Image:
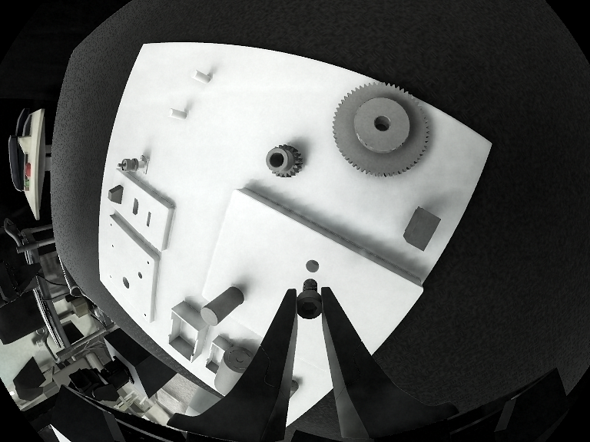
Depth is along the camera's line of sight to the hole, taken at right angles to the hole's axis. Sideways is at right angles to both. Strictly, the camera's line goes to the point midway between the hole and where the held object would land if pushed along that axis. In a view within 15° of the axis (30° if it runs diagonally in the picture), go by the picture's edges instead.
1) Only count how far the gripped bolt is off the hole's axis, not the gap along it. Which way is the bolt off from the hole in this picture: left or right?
right

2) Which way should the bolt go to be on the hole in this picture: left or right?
left

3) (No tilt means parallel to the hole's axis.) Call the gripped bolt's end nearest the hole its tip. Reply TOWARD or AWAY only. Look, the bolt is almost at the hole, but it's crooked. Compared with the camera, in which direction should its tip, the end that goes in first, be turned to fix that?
TOWARD

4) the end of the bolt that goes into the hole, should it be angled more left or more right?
right

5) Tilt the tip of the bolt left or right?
Right

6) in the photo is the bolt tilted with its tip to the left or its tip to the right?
left
